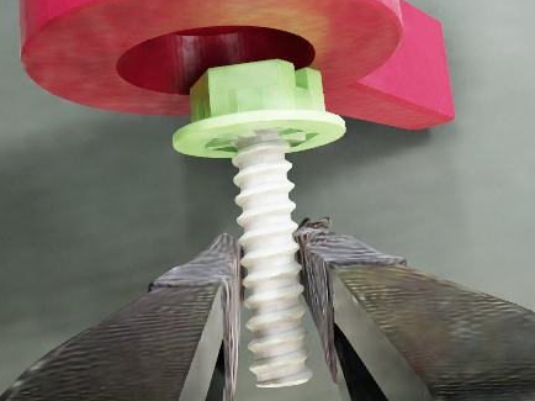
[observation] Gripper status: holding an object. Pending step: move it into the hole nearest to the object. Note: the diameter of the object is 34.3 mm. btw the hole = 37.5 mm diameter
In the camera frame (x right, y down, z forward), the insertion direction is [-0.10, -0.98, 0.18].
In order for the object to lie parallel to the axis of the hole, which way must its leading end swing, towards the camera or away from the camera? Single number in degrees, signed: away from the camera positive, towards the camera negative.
2

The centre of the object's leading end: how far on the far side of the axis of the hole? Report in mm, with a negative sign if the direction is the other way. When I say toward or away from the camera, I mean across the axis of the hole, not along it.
9.1

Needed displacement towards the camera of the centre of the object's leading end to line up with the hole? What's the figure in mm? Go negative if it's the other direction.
9.1
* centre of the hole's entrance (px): (217, 64)
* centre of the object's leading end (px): (254, 79)
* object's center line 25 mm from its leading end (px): (265, 201)
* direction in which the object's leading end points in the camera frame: [-0.09, -0.98, 0.15]
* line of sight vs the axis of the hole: 70 degrees

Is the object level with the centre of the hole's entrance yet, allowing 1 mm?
yes
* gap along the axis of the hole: 0.6 mm
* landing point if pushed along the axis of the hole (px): (253, 76)
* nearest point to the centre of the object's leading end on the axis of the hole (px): (217, 67)
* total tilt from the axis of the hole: 2 degrees
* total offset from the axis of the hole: 11.4 mm
